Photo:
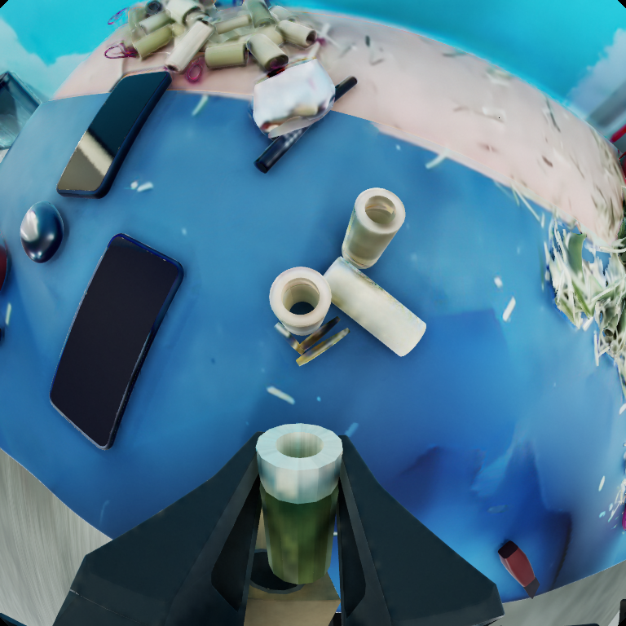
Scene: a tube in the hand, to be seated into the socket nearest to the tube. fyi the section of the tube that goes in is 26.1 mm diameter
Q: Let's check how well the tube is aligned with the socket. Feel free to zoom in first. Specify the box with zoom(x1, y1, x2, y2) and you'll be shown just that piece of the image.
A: zoom(160, 386, 400, 626)
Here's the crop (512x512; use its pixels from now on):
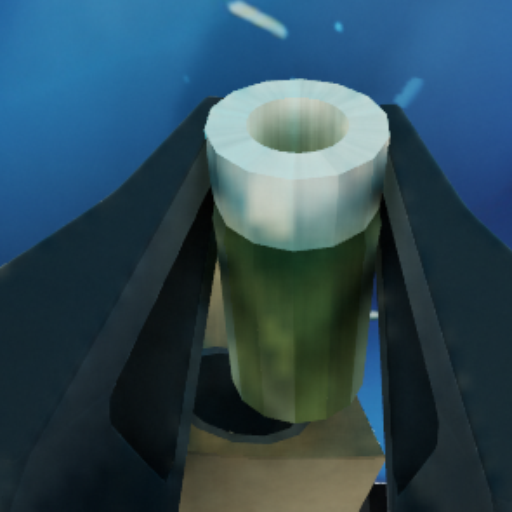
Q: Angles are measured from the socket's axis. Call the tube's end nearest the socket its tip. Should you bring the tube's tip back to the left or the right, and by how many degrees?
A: The left, 11.1°
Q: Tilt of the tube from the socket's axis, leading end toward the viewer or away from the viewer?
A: Away
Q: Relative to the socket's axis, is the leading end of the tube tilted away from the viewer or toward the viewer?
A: Away
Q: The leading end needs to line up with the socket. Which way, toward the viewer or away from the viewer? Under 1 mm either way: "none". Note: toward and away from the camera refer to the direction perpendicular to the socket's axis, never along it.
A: Away
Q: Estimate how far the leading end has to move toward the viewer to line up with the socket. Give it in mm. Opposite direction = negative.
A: -2.5
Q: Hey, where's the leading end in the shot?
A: (297,372)
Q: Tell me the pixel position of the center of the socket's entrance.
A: (240,392)
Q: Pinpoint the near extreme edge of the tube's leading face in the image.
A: (287,422)
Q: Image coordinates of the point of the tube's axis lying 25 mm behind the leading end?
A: (297,297)
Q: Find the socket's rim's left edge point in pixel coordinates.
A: (177,371)
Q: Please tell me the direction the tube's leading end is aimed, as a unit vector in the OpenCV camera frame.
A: [-0.02, 0.99, 0.15]
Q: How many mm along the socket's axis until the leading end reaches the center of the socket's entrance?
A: 12.6 mm
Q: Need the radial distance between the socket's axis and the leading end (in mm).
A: 10.1 mm
